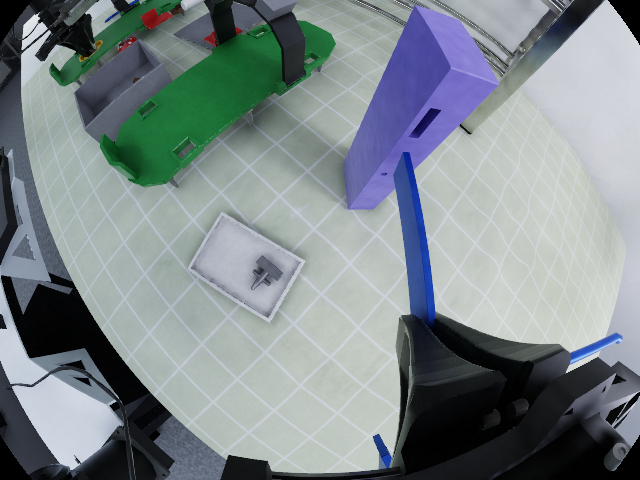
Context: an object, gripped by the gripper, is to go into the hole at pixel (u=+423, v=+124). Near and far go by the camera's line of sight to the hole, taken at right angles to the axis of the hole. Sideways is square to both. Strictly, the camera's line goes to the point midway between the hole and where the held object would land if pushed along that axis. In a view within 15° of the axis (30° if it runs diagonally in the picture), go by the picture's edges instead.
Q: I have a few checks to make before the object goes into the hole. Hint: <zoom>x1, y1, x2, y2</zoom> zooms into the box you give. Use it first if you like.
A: <zoom>330, 70, 580, 320</zoom>
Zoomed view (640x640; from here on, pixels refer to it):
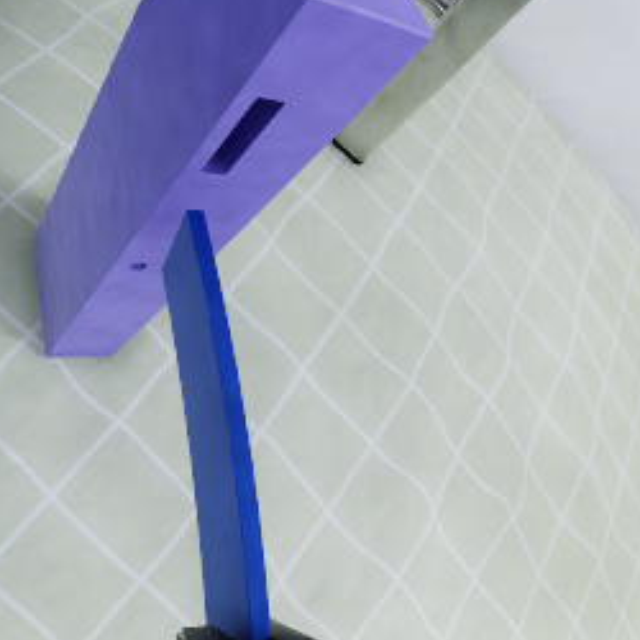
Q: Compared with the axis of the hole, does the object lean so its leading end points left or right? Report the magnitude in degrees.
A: left, 1.3°
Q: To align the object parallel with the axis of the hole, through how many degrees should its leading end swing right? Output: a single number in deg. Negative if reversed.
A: 1.3
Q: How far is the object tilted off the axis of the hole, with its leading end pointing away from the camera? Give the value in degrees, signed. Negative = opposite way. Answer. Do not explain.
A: 7.4
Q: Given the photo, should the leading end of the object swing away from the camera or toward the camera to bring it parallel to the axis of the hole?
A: toward
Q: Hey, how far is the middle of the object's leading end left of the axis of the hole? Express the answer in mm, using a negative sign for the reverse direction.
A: 17
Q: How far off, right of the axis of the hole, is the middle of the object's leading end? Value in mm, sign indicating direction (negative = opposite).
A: -17
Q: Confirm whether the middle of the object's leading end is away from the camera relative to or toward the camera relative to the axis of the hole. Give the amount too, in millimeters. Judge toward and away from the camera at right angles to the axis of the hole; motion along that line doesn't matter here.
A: away, 24 mm
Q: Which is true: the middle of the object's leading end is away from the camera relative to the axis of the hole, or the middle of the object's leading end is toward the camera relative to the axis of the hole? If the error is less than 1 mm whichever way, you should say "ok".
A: away
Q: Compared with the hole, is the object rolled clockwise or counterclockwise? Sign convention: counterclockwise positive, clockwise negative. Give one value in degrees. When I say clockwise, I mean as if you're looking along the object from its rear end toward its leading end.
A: 7.9
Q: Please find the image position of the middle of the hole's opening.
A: (240, 139)
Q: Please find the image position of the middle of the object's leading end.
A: (181, 240)
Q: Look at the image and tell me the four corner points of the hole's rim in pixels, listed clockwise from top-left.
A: (257, 97), (285, 102), (225, 175), (199, 171)
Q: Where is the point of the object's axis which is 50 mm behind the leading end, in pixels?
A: (218, 455)
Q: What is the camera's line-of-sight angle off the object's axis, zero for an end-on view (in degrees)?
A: 57.0°
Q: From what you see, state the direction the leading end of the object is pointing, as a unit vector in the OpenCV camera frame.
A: [-0.03, -0.95, 0.31]
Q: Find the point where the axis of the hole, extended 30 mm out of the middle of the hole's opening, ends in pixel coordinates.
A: (276, 277)
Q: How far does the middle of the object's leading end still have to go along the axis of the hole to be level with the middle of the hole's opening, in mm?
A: 8 mm
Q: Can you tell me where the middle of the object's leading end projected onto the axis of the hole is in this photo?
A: (250, 174)
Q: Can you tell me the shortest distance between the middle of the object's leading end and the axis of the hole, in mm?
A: 29 mm
